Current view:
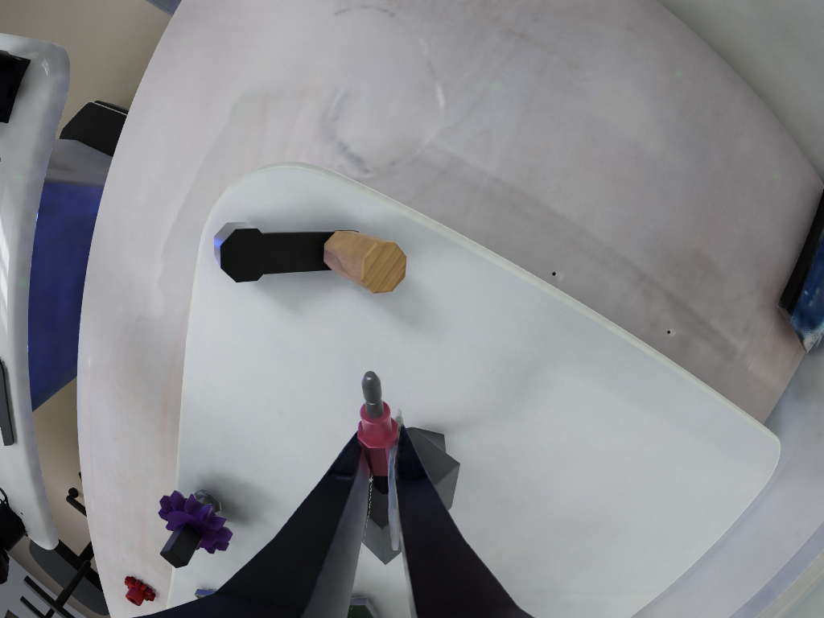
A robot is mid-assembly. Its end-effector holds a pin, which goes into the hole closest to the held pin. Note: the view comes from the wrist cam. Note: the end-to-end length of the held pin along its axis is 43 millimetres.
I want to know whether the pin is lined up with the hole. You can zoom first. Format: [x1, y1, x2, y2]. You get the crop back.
[290, 320, 510, 540]
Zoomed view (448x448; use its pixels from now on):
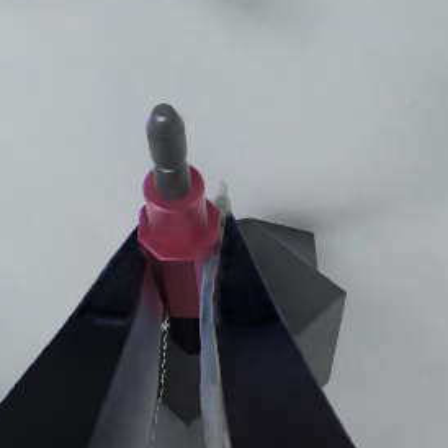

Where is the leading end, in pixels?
[188, 286]

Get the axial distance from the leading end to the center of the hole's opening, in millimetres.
14.0 mm

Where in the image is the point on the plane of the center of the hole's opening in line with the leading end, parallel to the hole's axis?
[192, 336]

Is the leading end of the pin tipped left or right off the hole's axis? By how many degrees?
Right, 1.6 degrees

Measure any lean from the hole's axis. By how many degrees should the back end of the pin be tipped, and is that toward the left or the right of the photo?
1.6°, toward the right.

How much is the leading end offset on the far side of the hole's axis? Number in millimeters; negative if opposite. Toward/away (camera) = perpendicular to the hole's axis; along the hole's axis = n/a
-2.6

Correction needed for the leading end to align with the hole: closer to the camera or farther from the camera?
Farther

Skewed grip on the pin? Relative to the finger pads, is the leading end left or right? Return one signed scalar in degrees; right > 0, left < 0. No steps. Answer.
0.0

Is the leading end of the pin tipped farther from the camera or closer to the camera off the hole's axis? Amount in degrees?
Farther, 11.2 degrees

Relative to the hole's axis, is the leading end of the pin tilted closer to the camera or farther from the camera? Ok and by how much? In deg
Farther, 11.2 degrees

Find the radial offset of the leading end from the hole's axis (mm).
3.5 mm
